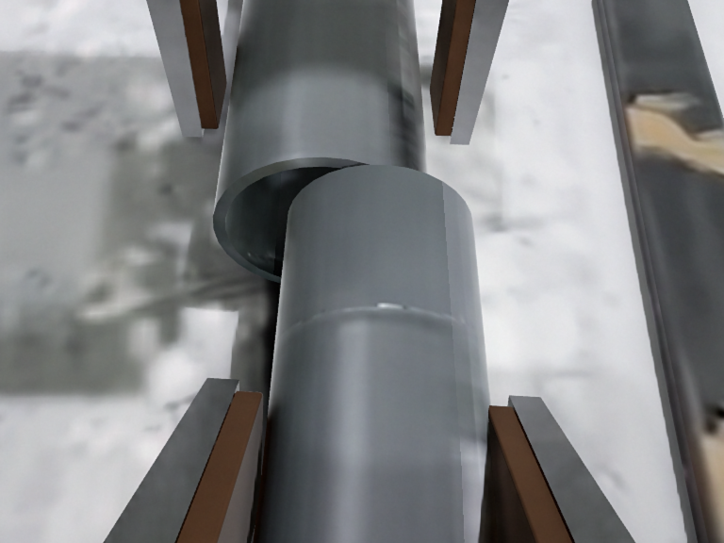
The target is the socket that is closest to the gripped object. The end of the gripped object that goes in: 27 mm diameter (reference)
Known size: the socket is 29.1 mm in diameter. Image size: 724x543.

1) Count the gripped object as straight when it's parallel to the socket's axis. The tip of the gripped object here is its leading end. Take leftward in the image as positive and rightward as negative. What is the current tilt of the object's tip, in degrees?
-3°
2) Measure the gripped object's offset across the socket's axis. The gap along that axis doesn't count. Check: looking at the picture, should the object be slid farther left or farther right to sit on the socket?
Farther left
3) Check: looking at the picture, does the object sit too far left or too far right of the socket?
Too far right
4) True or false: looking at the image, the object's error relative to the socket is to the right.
True
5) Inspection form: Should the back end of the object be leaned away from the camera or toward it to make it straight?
The back end should be leaned 2° away from the camera.
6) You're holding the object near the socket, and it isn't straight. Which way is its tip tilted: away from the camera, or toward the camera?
away
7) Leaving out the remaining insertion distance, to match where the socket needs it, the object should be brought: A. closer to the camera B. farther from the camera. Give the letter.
B
